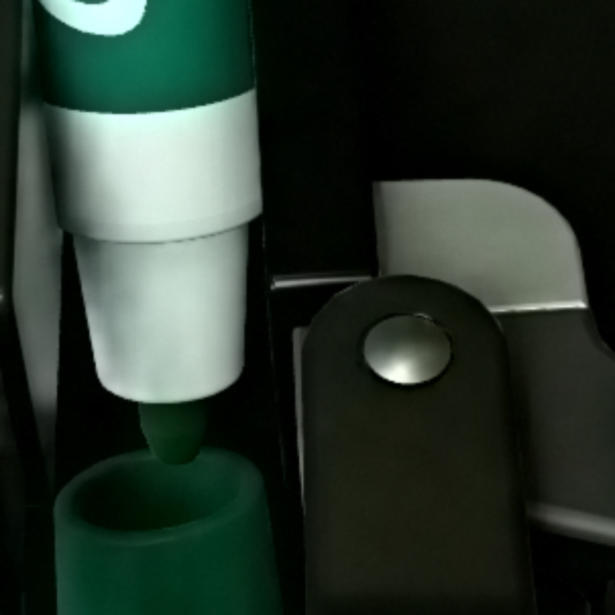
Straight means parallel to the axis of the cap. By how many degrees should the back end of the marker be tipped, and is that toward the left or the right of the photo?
4°, toward the left.

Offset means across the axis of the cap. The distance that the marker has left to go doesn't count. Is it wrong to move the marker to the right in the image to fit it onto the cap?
Yes

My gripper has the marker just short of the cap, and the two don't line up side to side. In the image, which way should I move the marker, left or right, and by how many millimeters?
Left, 1.8 mm

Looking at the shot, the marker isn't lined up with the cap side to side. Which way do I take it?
Left

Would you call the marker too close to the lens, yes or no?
No

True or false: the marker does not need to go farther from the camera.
True

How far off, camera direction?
1.6 mm too far from the camera.
